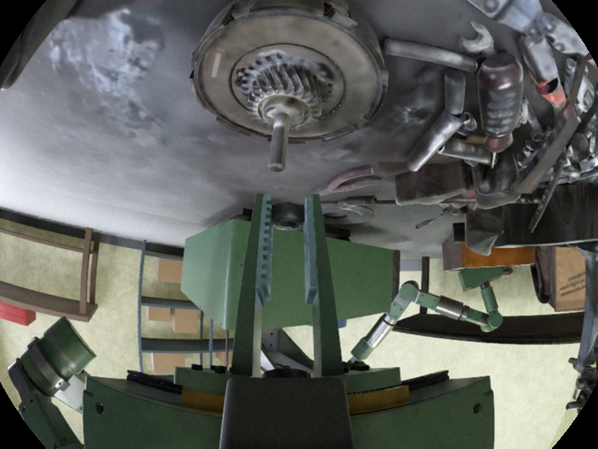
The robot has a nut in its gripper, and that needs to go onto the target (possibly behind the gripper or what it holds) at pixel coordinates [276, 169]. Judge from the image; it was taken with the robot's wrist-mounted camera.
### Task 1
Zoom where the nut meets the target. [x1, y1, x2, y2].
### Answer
[220, 150, 330, 260]
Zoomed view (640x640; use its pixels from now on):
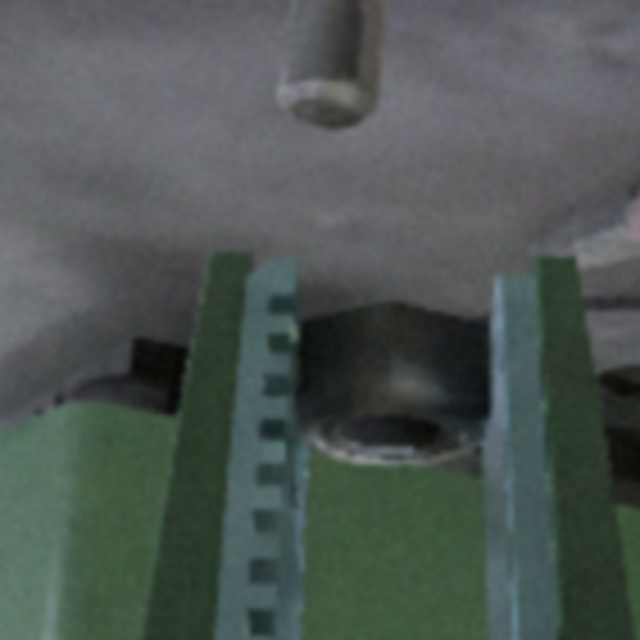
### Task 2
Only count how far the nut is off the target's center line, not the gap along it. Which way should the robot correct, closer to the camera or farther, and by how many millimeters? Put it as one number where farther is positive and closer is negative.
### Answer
-2.2 mm
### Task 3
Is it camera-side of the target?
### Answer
No.
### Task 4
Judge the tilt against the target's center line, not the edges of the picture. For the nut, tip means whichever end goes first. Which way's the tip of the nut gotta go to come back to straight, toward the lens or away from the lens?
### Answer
Toward
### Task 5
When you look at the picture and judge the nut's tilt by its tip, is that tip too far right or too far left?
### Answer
The tip is too far left.
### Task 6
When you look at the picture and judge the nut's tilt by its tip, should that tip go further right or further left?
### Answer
The tip should go further right.
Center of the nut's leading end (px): [391, 346]
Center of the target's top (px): [326, 113]
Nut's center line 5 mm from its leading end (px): [391, 399]
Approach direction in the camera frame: [0.07, -0.98, 0.20]
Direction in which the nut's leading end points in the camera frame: [-0.01, -0.94, 0.33]
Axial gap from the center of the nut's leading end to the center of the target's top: 20.7 mm
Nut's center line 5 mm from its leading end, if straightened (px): [387, 401]
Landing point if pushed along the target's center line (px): [410, 131]
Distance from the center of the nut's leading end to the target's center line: 8.1 mm
